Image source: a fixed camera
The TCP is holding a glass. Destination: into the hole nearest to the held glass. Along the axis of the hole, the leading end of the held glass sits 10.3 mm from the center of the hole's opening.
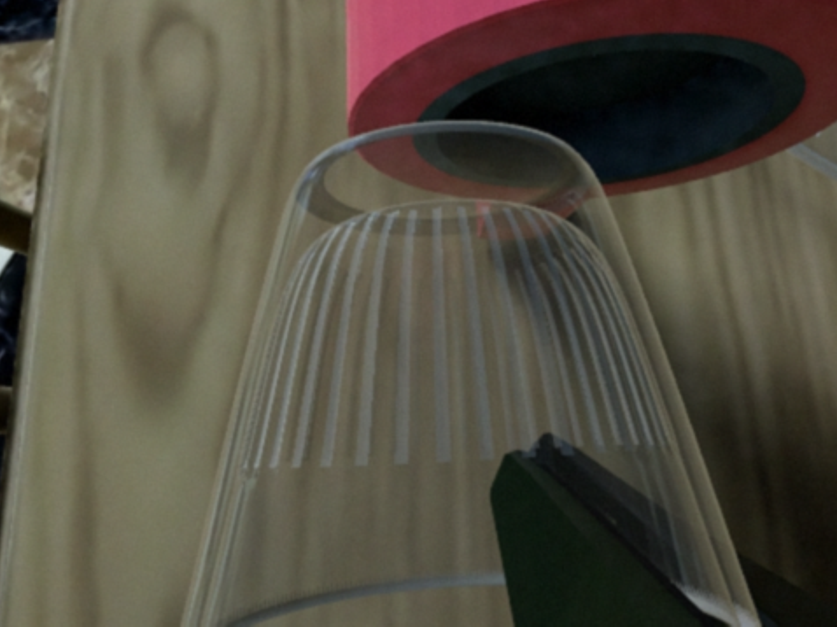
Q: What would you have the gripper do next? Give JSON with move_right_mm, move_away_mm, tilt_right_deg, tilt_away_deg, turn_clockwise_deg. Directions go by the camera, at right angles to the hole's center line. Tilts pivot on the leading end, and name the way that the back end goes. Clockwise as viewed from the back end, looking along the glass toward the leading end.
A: {"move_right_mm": 31.6, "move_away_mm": 7.8, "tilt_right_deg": 0, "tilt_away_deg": 3, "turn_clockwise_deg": 0}
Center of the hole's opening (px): (598, 130)
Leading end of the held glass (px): (443, 180)
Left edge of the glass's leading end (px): (306, 194)
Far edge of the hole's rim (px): (588, 180)
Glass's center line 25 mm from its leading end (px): (449, 307)
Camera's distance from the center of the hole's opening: 14.5 cm
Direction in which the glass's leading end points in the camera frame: [-0.05, -0.95, 0.32]
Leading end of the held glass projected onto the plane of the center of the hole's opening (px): (440, 132)
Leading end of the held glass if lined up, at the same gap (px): (604, 178)
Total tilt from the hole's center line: 3°
